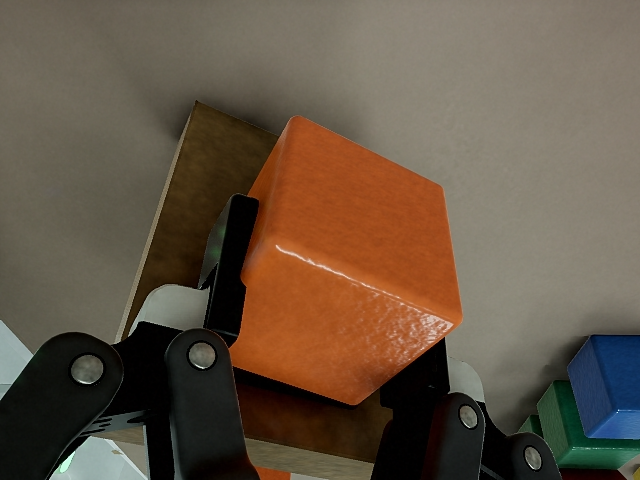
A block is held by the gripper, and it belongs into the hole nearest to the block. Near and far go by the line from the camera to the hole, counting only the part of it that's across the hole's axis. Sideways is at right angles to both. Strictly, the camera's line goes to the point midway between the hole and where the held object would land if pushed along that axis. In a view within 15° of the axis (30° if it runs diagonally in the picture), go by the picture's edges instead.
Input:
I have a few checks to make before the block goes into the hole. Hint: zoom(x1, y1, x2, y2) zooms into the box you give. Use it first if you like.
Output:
zoom(100, 100, 480, 480)
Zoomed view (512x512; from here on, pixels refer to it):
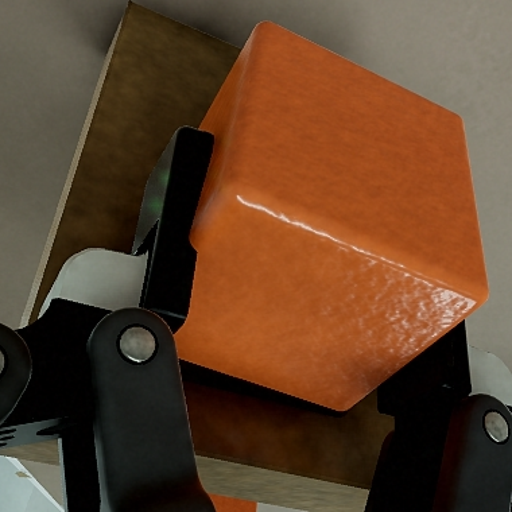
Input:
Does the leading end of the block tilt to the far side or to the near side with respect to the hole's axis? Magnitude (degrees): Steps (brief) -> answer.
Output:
If it were straight, the block would be seen about 37° from end-on
It's seen about 41° from end-on
Its rear end leans 41 - 37 = 4° to the far side, so its leading end points to the near side
So: near side, 4°
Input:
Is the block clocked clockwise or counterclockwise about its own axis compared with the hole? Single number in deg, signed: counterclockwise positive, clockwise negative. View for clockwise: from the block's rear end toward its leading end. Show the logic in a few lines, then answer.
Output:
Across its leading end, its midline runs from (152, 247) to (346, 320)
Matched to the hole, that would run from (150, 254) to (346, 312)
So it's rolled about 5° clockwise
So: -5
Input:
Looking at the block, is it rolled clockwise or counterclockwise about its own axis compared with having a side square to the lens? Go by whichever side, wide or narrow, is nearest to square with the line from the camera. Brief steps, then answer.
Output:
Across its leading end, its midline runs from (152, 247) to (346, 320)
Square to the camera, that would run from (171, 216) to (337, 354)
So it's rolled about 25° counterclockwise
So: counterclockwise
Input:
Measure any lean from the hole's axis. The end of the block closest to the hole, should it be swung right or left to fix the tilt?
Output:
It should be swung left.
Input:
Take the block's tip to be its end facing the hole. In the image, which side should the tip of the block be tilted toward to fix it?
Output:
Left
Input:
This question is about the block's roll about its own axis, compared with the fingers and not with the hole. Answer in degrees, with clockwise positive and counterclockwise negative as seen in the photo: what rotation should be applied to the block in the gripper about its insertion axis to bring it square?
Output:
-6°
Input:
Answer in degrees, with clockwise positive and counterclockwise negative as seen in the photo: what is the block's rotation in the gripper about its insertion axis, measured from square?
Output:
+6°
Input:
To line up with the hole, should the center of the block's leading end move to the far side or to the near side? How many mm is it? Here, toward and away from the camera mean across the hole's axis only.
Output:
far side, 2.6 mm
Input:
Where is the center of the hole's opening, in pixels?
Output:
(254, 288)
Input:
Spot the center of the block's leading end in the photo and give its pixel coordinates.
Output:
(253, 285)
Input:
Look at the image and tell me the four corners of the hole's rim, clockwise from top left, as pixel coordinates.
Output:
(167, 167), (348, 230), (348, 420), (125, 366)
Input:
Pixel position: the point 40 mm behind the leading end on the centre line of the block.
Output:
(344, 175)
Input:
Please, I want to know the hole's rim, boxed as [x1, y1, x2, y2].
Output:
[125, 167, 348, 420]
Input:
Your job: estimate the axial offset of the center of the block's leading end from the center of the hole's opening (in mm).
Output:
4.2 mm
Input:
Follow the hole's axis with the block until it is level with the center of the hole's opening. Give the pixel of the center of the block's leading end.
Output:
(245, 293)
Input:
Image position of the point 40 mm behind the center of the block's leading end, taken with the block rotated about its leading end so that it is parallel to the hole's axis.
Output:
(346, 191)
